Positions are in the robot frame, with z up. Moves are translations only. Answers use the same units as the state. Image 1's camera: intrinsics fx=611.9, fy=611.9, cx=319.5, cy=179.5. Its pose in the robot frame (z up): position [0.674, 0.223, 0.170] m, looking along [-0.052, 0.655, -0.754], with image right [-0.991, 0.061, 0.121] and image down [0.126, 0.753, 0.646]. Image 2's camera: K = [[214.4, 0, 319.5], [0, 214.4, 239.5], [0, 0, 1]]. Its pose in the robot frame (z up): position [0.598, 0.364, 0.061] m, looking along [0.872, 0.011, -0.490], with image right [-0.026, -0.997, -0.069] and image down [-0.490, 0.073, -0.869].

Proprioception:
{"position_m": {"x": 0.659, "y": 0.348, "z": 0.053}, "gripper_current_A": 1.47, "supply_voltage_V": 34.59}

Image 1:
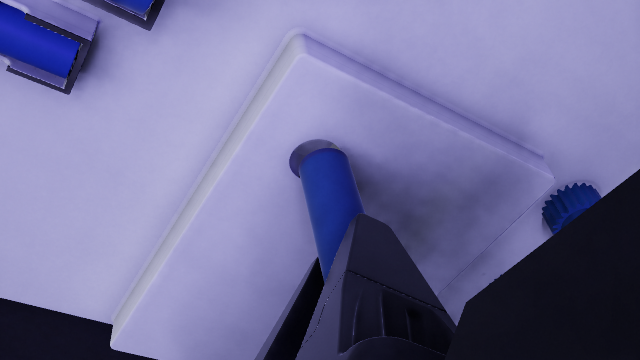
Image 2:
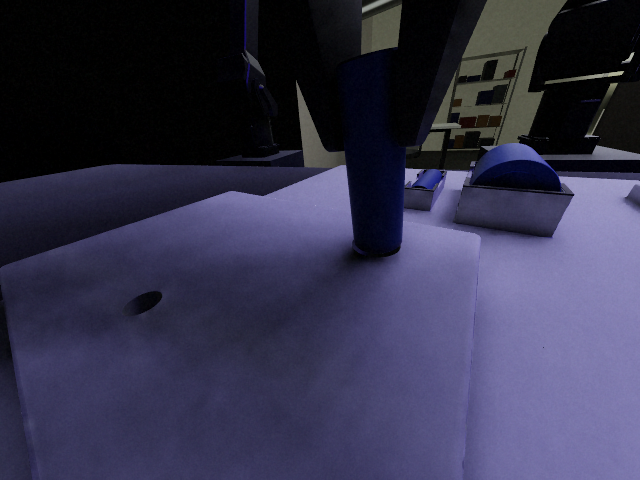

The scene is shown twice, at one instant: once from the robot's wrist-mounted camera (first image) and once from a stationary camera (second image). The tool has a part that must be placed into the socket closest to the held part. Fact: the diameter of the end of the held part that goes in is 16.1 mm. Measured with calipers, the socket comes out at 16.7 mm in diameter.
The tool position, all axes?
{"x": 0.659, "y": 0.348, "z": 0.053}
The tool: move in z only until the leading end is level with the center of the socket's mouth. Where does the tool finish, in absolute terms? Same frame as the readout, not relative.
{"x": 0.659, "y": 0.348, "z": 0.050}
